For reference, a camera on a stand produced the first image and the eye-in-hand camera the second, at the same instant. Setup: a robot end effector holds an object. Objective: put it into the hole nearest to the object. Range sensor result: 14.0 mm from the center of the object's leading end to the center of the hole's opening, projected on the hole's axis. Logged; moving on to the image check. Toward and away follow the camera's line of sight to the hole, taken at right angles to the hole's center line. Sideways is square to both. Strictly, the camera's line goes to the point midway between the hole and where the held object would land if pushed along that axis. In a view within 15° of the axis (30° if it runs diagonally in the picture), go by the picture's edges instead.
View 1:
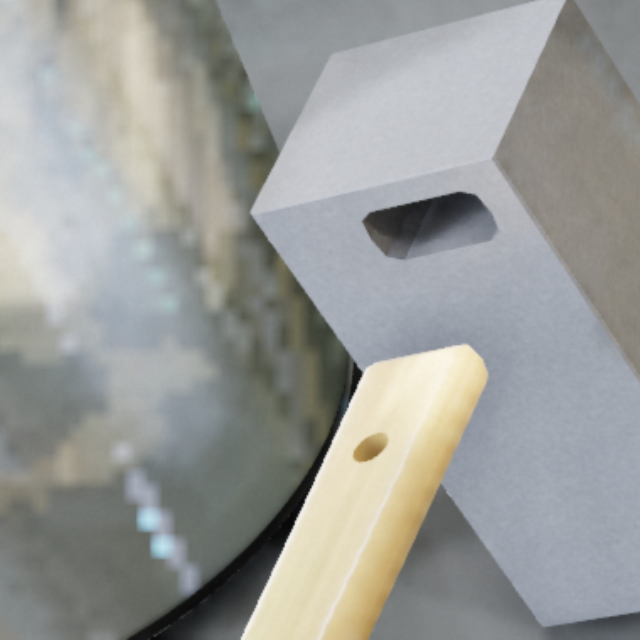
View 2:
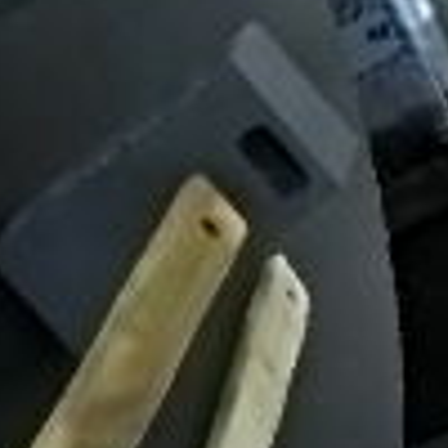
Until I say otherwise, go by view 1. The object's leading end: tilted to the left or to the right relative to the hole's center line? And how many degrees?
Right, 1°

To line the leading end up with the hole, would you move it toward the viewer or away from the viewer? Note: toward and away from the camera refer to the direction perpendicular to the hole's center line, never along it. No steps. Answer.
Toward
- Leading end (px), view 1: (430, 365)
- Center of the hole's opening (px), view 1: (430, 226)
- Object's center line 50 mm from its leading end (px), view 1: (308, 624)
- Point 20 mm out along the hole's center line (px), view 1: (385, 323)
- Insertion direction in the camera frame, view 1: [0.30, -0.67, 0.68]
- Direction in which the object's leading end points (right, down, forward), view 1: [0.31, -0.67, 0.68]
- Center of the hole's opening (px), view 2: (273, 162)
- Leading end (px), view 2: (216, 205)
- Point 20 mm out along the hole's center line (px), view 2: (260, 191)
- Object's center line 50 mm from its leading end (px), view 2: (170, 291)
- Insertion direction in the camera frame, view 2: [0.25, -0.19, 0.95]
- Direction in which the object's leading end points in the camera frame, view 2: [0.25, -0.18, 0.95]
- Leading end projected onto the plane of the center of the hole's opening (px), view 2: (226, 184)
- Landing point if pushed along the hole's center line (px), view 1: (461, 297)
